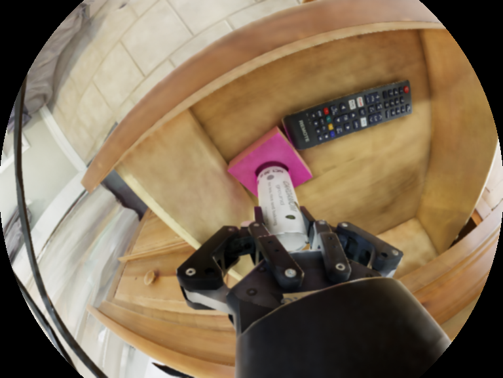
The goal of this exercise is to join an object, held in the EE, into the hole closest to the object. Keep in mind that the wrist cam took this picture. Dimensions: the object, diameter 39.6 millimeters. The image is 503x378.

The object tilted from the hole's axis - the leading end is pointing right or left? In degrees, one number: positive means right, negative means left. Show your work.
Leading end at [273, 179]
50 mm back along its center line: [279, 210]
If it were straight, that would be at [276, 210]
The difference has a component of 2.9 px right
At about 1.01 px/mm, that's 2.9 / 1.01 = 2.9 mm
Its back end leans asin(2.9 / 50) = 3° that way, so its leading end points left
Answer: -3

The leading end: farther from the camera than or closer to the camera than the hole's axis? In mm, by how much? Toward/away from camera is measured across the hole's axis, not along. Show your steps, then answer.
Leading end at [273, 179], hole at [272, 176]
Gap along the axis ≈ 2.9 mm
Pushed straight in, it lands at [273, 178]
Its miss has a component of 1.4 px farther from the camera
Scale that way ≈ 0.67 px/mm
Offset = 1.4 / 0.67 = 2.1 mm
Answer: 2.1 mm farther

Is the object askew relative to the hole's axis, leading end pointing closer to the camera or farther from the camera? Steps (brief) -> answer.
Leading end at [273, 179]
50 mm back along its center line: [279, 210]
If it were straight, that would be at [276, 210]
The difference has a component of 1.1 px farther from the camera
At about 0.69 px/mm, that's 1.1 / 0.69 = 1.6 mm
Its back end leans asin(1.6 / 50) = 2° that way, so its leading end points closer to the camera
Answer: closer

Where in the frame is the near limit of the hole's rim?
[270, 161]

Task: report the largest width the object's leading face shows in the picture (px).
33

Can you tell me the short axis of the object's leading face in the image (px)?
26

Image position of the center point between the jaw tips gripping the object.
[279, 214]

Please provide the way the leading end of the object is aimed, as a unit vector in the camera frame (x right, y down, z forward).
[-0.03, -0.65, 0.76]

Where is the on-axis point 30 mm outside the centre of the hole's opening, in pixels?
[274, 193]

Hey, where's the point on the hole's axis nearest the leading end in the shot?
[272, 178]
